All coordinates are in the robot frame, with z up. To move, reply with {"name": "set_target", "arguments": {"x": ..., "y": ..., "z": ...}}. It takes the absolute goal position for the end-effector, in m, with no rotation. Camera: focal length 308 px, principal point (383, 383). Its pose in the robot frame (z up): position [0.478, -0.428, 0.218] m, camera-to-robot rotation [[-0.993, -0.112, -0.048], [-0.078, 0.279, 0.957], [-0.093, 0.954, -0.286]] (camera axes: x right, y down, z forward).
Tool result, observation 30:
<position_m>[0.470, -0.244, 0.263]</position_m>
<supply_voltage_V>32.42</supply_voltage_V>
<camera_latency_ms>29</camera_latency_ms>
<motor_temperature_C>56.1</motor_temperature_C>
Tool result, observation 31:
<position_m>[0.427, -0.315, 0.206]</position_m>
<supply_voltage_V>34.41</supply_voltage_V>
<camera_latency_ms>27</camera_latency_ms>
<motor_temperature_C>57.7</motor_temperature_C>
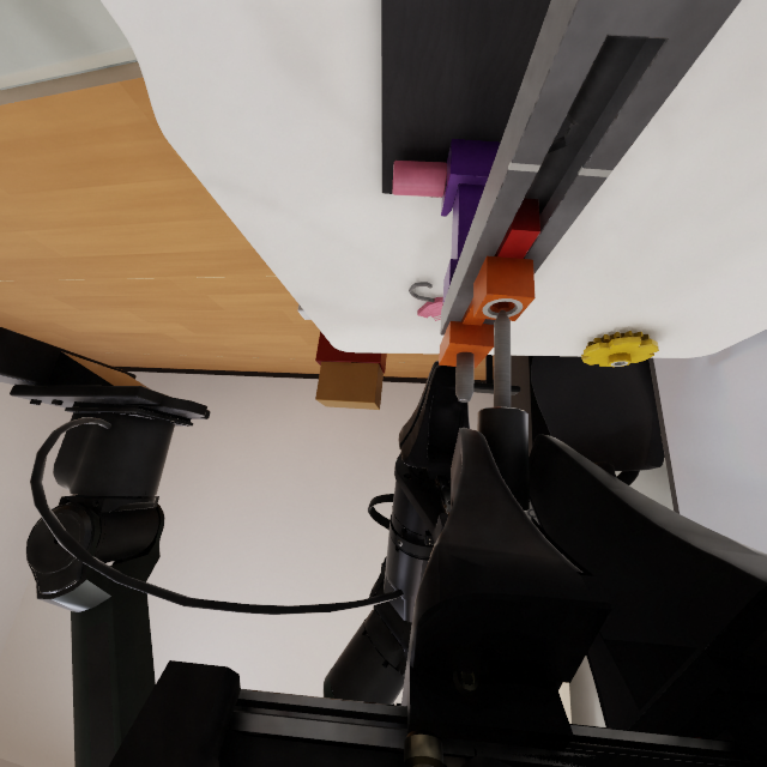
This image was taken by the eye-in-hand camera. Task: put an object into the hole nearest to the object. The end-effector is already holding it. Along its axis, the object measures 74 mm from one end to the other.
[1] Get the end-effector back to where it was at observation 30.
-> {"name": "set_target", "arguments": {"x": 0.470, "y": -0.244, "z": 0.263}}
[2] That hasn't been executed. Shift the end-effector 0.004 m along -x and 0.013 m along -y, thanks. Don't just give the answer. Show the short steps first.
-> Now at [0.427, -0.315, 0.206]
Move by [-0.004, -0.013, 0.000]
x: 0.427 - 0.004 = 0.423
y: -0.315 - 0.013 = -0.328
z: 0.206 + 0.000 = 0.206
Final answer: {"name": "set_target", "arguments": {"x": 0.423, "y": -0.328, "z": 0.206}}
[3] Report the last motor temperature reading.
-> 57.7 C
